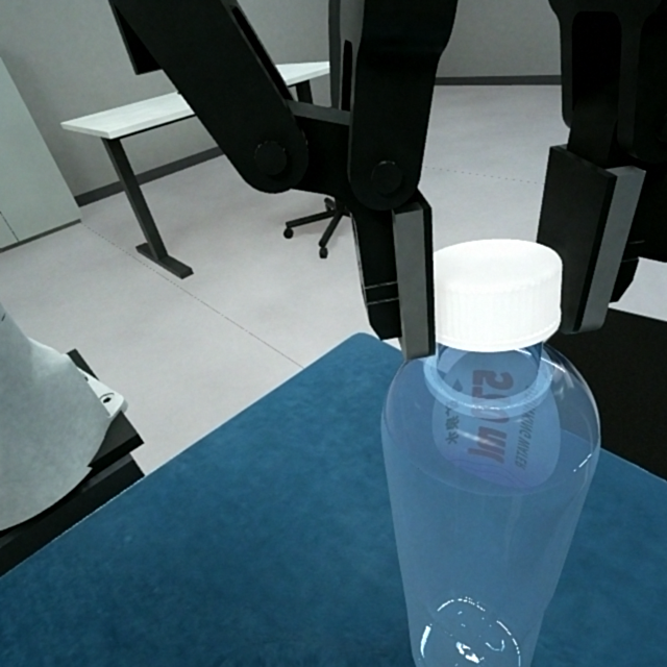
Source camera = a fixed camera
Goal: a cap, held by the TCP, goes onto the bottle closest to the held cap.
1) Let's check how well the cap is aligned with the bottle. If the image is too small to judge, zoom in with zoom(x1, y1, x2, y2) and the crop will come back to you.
zoom(360, 210, 610, 460)
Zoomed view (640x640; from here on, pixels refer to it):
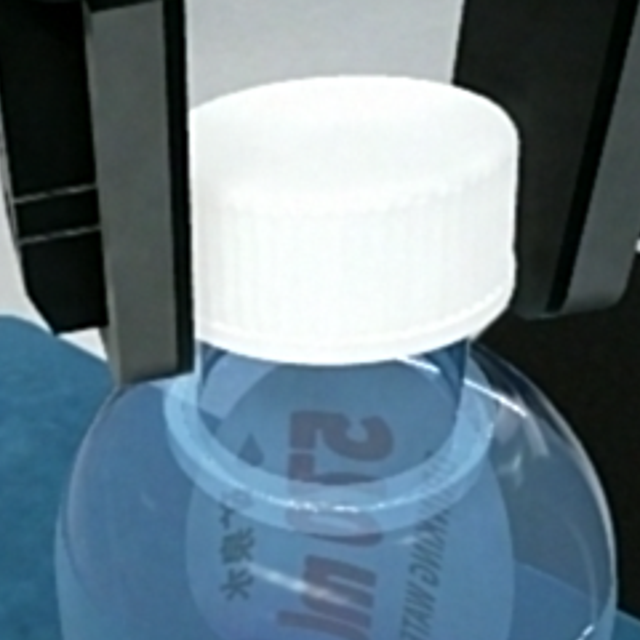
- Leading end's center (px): (325, 277)
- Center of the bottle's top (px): (322, 391)
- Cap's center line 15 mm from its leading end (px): (324, 128)
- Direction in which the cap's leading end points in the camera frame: [0.17, 0.87, 0.46]
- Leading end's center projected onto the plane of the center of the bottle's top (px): (318, 378)
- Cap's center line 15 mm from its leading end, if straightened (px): (335, 138)
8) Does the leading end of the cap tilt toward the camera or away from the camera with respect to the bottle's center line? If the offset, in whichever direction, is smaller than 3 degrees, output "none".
Toward
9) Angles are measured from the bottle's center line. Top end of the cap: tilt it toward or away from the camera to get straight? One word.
toward
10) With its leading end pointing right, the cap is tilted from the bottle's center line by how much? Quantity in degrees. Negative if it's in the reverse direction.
4
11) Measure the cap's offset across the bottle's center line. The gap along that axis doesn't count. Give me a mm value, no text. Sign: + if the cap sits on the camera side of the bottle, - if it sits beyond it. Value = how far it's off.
-2.0
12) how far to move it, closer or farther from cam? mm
closer, 2.0 mm
